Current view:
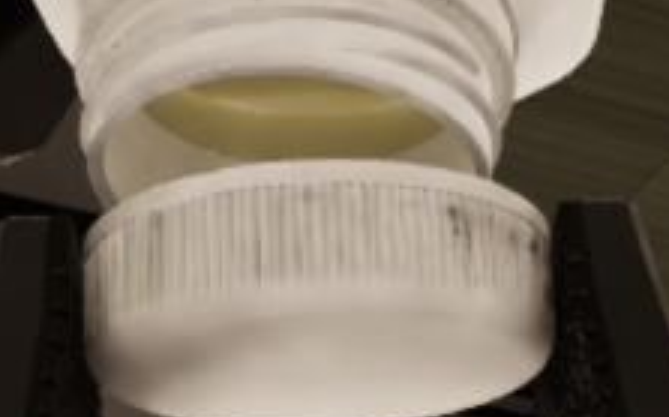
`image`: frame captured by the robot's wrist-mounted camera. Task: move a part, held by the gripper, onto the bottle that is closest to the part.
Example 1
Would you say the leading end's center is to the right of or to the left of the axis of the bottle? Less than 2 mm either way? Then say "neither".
Right
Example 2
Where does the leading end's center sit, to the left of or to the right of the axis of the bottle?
Right
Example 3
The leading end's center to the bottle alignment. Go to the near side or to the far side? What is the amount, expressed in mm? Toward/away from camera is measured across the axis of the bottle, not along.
Near side, 0.6 mm
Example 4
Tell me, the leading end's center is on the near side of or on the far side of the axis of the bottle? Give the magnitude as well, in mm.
Far side, 0.6 mm
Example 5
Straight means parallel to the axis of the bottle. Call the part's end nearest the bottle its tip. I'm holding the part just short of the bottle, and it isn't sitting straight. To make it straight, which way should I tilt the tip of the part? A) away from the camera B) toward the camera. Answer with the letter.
A
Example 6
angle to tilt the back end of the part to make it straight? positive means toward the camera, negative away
+9.7°
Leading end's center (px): (317, 247)
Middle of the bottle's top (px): (289, 184)
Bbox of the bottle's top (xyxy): [85, 64, 493, 281]
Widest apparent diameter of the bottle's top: 408 px
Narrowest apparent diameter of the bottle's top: 214 px
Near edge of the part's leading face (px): (328, 157)
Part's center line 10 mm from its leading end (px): (321, 359)
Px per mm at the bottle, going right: 11.5
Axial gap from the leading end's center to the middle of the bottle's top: 5.8 mm
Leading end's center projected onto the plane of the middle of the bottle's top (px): (320, 190)
